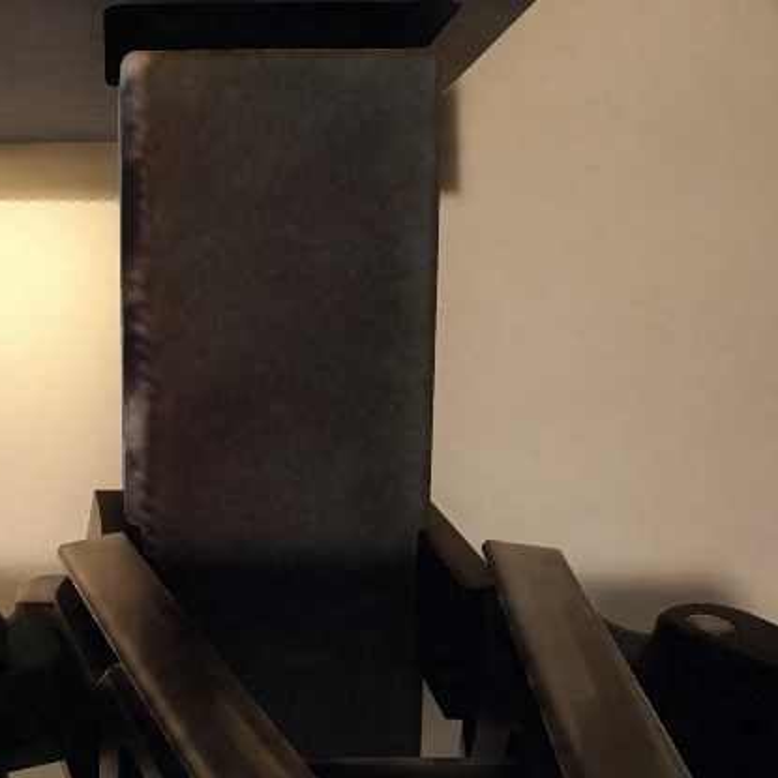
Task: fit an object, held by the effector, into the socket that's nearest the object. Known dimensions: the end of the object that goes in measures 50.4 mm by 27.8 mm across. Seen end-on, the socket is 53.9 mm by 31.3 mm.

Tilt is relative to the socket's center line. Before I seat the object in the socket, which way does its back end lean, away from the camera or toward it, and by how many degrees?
Away from the camera, by 8.4 degrees.

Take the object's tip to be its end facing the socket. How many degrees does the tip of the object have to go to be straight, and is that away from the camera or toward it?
8.4°, away from the camera

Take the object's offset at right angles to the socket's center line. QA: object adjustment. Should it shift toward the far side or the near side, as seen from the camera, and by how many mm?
Near side, 2.0 mm
